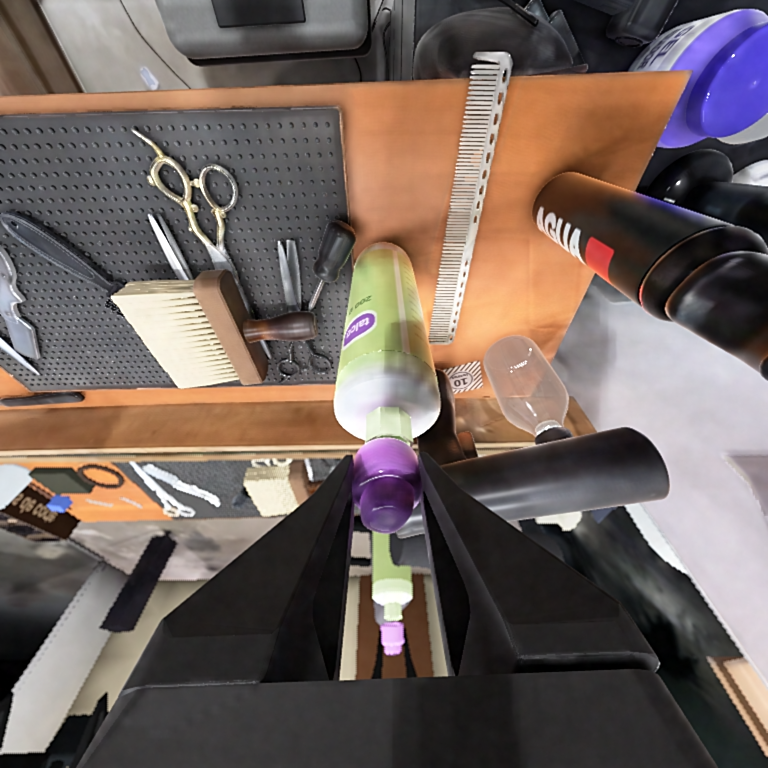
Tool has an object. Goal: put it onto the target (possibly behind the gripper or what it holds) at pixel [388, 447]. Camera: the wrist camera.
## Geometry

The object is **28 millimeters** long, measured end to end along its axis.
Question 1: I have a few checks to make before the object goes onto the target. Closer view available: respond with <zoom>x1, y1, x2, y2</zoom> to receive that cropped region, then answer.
<zoom>310, 390, 490, 570</zoom>
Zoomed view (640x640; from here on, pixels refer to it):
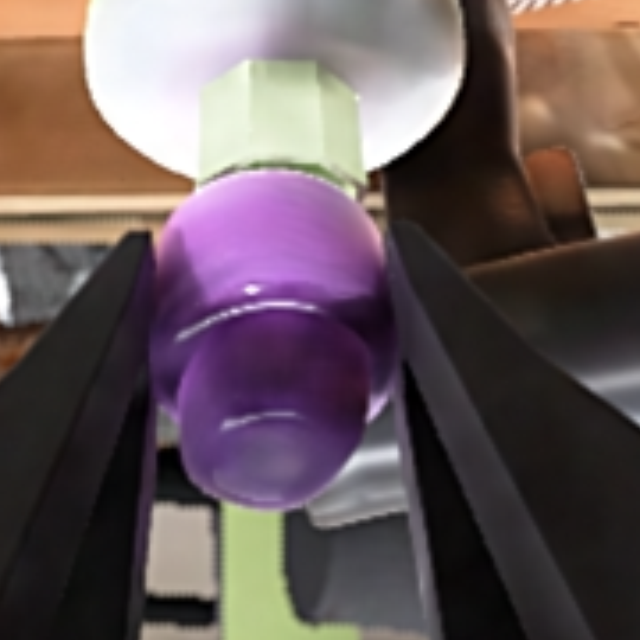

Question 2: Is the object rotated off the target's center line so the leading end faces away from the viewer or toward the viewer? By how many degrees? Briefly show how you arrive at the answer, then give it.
If it were straight, the object would be seen about 59° from end-on
It's seen about 42° from end-on
Its tail end leans 59 - 42 = 17° toward the viewer, so its leading end points away from the viewer
Final answer: 17° away

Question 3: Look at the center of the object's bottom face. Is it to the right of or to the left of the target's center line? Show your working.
Leading end at (268, 257), target at (279, 205)
Gap along the axis ≈ 6.2 mm
Pushed straight on, it lands at (267, 213)
Its miss has a component of 12.1 px to the left
Scale that way ≈ 8.01 px/mm
Offset = 12.1 / 8.01 = 1.5 mm
Final answer: Left

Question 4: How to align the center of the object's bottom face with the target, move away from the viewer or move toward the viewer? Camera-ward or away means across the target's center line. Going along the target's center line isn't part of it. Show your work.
Leading end at (268, 257), target at (279, 205)
Gap along the axis ≈ 6.2 mm
Pushed straight on, it lands at (267, 213)
Its miss has a component of 7.6 px away from the viewer
Scale that way ≈ 4.55 px/mm
Offset = 7.6 / 4.55 = 1.7 mm
Final answer: Toward

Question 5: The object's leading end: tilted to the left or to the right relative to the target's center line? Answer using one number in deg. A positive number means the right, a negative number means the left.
-1

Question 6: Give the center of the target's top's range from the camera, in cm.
13.0 cm

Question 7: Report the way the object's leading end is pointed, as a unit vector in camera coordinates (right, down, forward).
[-0.03, -0.45, 0.89]
